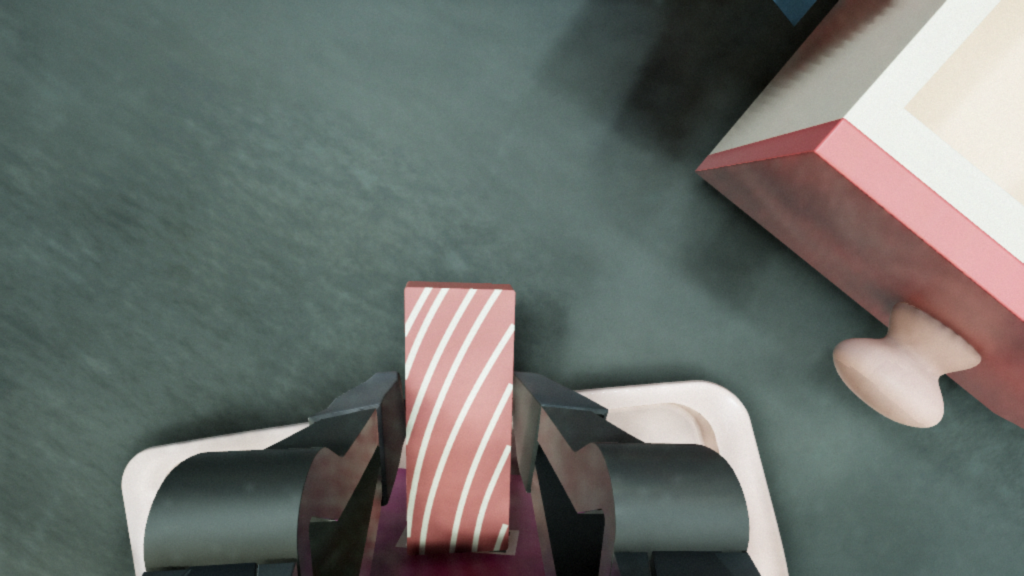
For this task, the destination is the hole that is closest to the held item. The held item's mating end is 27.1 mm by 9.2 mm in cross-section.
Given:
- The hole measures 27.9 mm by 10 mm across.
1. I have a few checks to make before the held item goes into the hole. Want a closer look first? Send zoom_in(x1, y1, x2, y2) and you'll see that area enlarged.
zoom_in(230, 126, 680, 576)
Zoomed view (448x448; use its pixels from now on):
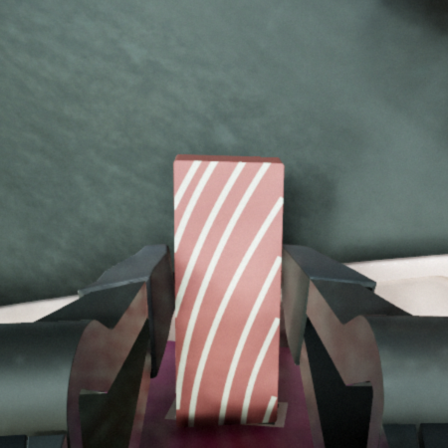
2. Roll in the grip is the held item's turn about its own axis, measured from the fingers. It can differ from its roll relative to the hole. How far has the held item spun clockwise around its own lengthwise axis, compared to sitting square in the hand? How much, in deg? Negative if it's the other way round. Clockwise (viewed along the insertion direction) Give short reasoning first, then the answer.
Across its leading end, its midline runs from (177, 417) to (275, 413)
Square in the fingers, that would run from (177, 417) to (275, 414)
So it's rolled about 1° anticlockwise
Final answer: -1
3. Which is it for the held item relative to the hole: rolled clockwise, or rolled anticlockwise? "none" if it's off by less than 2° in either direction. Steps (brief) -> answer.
Across its leading end, its midline runs from (177, 417) to (275, 413)
Matched to the hole, that would run from (179, 411) to (275, 420)
So it's rolled about 13° anticlockwise
Final answer: anticlockwise
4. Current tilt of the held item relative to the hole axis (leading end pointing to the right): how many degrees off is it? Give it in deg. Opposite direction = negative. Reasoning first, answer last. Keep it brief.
Leading end at (226, 415)
50 mm back along its center line: (228, 242)
If it were straight, that would be at (224, 241)
The difference has a component of 3.9 px to the right
At about 3.83 px/mm, that's 3.9 / 3.83 = 1.0 mm
Its rear end leans asin(1.0 / 50) = 1° that way, so its leading end points to the left
Final answer: -1
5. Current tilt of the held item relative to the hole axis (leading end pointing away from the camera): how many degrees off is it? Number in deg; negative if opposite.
+1
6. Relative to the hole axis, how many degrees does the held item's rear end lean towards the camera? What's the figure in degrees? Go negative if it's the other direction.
+1
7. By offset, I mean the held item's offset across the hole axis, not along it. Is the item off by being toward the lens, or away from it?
Toward the lens, 2.5 mm.
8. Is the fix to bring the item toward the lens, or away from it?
Away from the lens, 2.5 mm.
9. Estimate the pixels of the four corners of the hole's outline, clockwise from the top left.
(184, 397), (279, 403), (274, 424), (174, 417)
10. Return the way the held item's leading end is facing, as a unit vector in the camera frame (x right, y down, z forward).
[-0.03, 0.98, 0.18]
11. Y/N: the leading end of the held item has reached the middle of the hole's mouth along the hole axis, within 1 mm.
yes
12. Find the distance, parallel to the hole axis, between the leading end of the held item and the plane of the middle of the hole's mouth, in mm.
0.1 mm
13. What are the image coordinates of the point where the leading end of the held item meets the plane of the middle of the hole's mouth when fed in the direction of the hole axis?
(226, 416)
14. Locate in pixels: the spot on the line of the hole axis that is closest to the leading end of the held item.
(227, 410)
